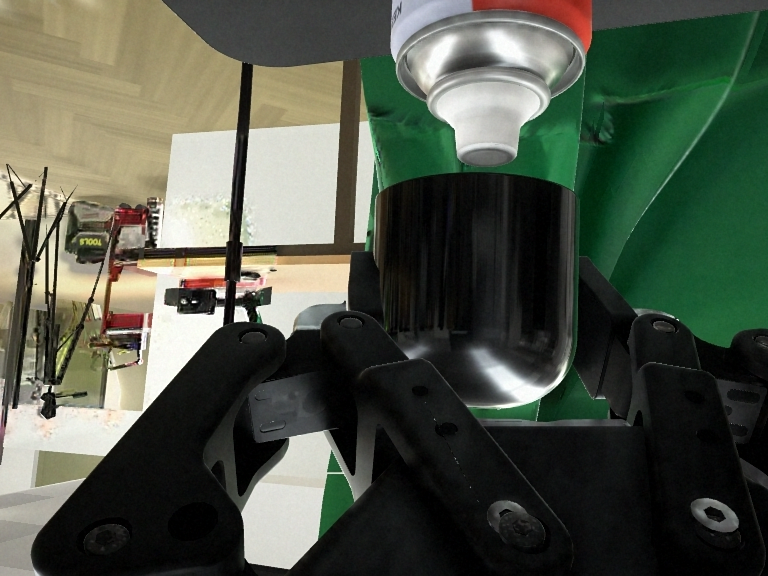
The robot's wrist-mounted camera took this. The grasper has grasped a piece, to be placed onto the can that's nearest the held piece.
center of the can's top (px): [486, 158]
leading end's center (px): [475, 204]
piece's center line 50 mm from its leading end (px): [470, 395]
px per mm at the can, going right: 3.9
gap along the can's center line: 12 mm
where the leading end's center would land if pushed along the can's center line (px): [475, 163]
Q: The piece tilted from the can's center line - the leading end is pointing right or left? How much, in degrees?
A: 0 degrees
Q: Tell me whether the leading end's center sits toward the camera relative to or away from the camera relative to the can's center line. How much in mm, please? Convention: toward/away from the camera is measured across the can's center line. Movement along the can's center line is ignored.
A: away, 4 mm
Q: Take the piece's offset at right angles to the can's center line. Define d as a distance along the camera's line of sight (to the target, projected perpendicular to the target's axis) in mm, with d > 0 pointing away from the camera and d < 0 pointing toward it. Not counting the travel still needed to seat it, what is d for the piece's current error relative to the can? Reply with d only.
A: 4
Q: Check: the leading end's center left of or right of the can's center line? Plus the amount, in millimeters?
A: left, 3 mm
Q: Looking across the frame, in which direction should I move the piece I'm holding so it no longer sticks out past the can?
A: To the right.
